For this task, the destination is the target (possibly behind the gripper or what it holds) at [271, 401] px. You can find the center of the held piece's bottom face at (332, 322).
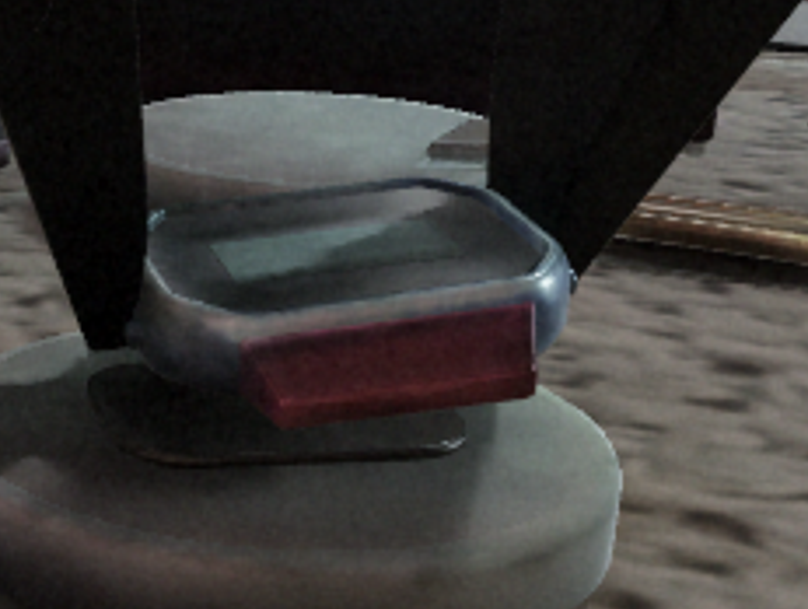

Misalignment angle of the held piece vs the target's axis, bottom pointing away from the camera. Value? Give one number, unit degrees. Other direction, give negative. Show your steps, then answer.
Bottom at (332, 322)
10 mm back along its center line: (333, 212)
If it were straight, that would be at (342, 208)
The difference has a component of 3.1 px towards the camera
At about 3.09 px/mm, that's 3.1 / 3.09 = 1.0 mm
Its top leans asin(1.0 / 10) = 6° that way, so its bottom points away from the camera
Final answer: 6

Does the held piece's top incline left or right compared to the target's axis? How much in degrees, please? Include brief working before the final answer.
Bottom at (332, 322)
10 mm back along its center line: (333, 212)
If it were straight, that would be at (342, 208)
The difference has a component of 8.3 px left
At about 12.32 px/mm, that's 8.3 / 12.32 = 0.7 mm
Its top leans asin(0.7 / 10) = 4° that way, so its bottom points right
Final answer: left, 4 deg

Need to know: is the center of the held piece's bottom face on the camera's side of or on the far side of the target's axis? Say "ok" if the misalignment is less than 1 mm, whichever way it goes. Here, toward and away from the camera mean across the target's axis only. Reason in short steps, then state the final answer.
Bottom at (332, 322), target at (271, 401)
Gap along the axis ≈ 5.2 mm
Pushed straight on, it lands at (327, 380)
Its miss has a component of 25.5 px away from the camera
Scale that way ≈ 4.0 px/mm
Offset = 25.5 / 4.0 = 6.4 mm
Final answer: far side

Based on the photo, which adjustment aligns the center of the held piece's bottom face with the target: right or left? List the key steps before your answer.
Bottom at (332, 322), target at (271, 401)
Gap along the axis ≈ 5.2 mm
Pushed straight on, it lands at (327, 380)
Its miss has a component of 54.1 px right
Scale that way ≈ 12.05 px/mm
Offset = 54.1 / 12.05 = 4.5 mm
Final answer: left
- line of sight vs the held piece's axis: 66 deg
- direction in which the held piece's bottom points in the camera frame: [0.08, 0.90, 0.43]
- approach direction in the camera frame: [0.00, 0.93, 0.36]
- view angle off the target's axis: 70 deg
